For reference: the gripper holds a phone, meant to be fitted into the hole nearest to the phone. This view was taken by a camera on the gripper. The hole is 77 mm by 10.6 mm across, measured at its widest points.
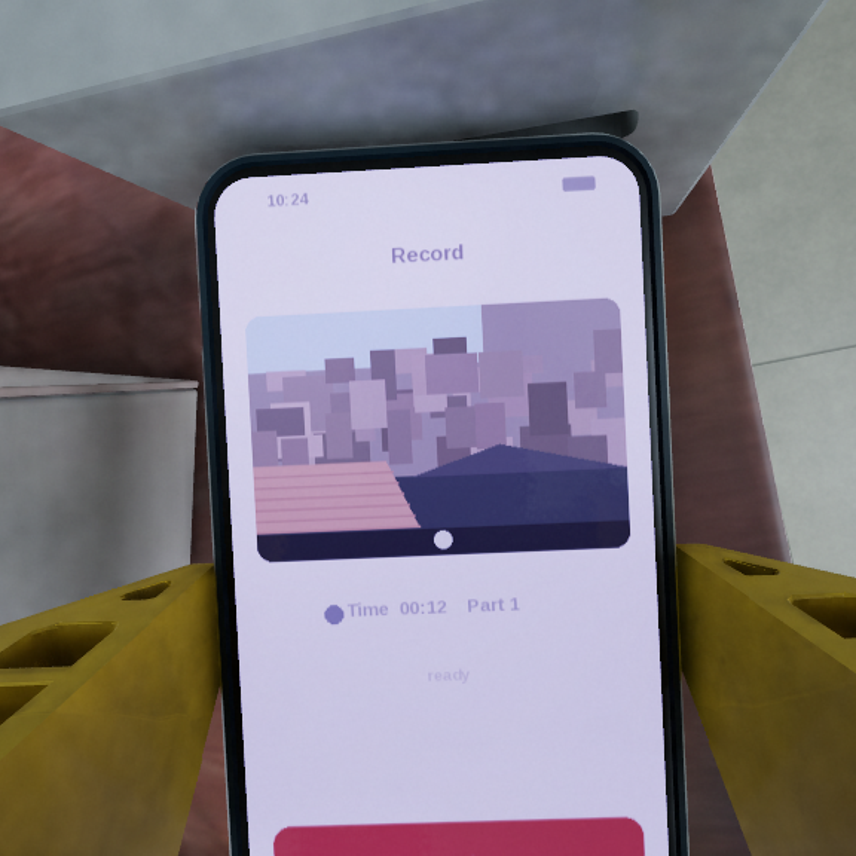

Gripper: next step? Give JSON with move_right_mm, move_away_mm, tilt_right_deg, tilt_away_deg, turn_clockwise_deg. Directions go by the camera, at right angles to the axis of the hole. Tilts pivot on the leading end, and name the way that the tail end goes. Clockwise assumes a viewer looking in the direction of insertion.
{"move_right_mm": -1.8, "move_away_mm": 9.0, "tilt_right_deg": 0, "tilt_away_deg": 0, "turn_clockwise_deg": -14}
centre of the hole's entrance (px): [412, 160]
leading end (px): [422, 149]
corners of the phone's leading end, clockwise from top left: [221, 148], [627, 124], [607, 149], [241, 170]
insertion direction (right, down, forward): [-0.05, -1.00, -0.01]
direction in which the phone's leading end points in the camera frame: [-0.05, -1.00, -0.01]
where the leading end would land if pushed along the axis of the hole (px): [422, 138]
